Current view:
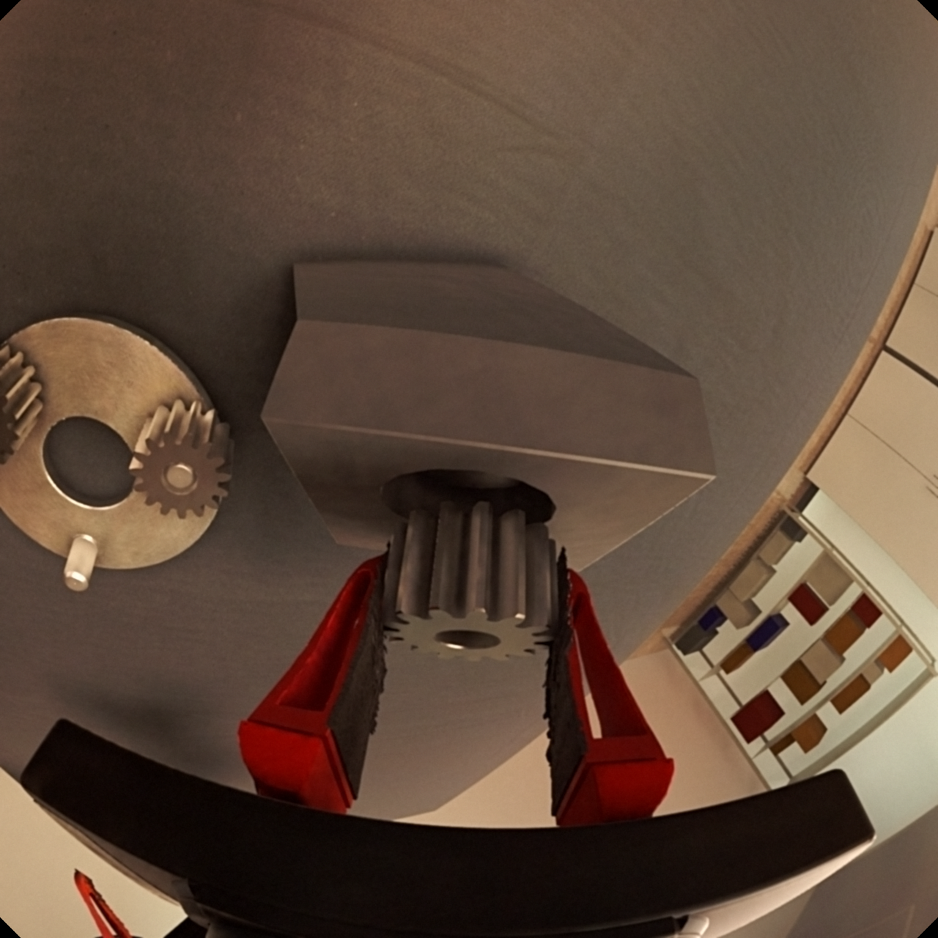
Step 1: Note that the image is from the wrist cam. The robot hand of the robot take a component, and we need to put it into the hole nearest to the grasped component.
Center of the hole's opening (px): (467, 507)
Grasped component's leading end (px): (473, 545)
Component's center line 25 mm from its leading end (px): (467, 638)
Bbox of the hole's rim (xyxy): [380, 469, 555, 533]
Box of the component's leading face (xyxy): [392, 500, 555, 579]
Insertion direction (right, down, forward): [0.09, -0.90, 0.43]
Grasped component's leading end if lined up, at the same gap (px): (463, 541)
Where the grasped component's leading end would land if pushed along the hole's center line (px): (476, 512)
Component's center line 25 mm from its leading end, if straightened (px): (464, 641)
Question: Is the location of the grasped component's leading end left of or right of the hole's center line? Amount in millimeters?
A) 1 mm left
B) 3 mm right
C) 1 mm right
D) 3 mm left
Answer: B
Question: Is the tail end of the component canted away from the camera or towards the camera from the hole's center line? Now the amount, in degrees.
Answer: Towards, 12.8°
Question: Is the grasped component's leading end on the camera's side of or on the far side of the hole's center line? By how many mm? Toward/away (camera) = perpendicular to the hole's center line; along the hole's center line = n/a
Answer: Far side, 3 mm
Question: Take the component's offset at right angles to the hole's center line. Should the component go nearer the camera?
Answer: Yes
